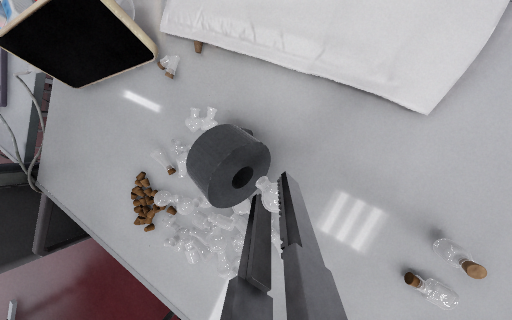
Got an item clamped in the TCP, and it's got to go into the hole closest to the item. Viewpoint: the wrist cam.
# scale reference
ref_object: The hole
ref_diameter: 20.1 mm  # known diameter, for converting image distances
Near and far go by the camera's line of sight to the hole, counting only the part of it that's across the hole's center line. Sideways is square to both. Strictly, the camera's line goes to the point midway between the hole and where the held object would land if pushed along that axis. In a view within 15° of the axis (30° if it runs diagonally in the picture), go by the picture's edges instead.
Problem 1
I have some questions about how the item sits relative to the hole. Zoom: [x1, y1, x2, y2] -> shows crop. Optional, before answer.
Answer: [210, 140, 310, 240]
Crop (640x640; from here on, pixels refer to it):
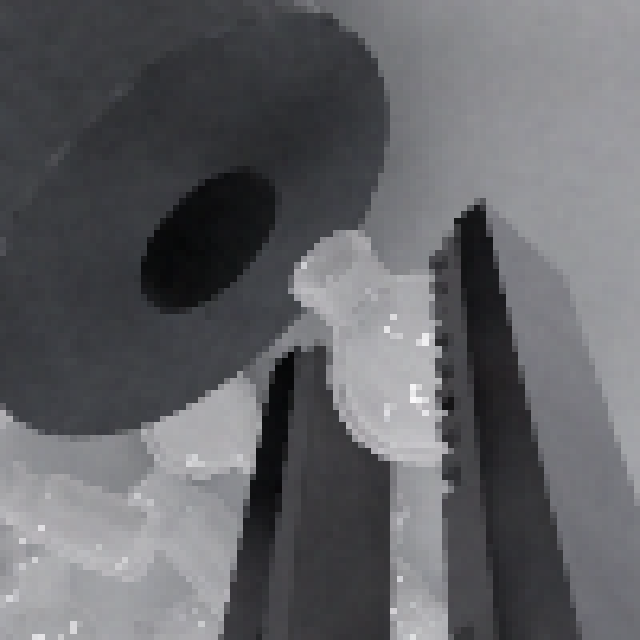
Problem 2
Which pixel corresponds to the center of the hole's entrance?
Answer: (211, 241)
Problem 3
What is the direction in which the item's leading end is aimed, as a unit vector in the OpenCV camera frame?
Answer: [-0.57, -0.57, 0.59]
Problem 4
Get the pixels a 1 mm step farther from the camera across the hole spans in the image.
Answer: 4.8
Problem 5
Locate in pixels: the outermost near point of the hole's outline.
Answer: (171, 208)
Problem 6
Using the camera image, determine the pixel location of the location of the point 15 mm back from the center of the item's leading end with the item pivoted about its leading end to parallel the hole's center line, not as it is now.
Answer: (427, 350)
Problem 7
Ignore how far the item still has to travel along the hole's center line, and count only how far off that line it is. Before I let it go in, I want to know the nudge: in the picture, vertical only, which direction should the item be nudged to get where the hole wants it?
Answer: Down
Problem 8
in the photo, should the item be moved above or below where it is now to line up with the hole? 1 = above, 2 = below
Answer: 2
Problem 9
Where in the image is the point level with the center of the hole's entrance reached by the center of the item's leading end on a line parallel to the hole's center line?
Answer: (239, 188)
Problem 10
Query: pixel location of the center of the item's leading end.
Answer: (326, 263)
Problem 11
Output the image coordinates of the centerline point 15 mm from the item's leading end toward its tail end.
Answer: (415, 361)
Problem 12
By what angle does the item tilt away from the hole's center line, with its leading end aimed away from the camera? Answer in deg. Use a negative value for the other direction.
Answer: 2
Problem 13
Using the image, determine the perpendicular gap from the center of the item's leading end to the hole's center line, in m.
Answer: 0.0073 m
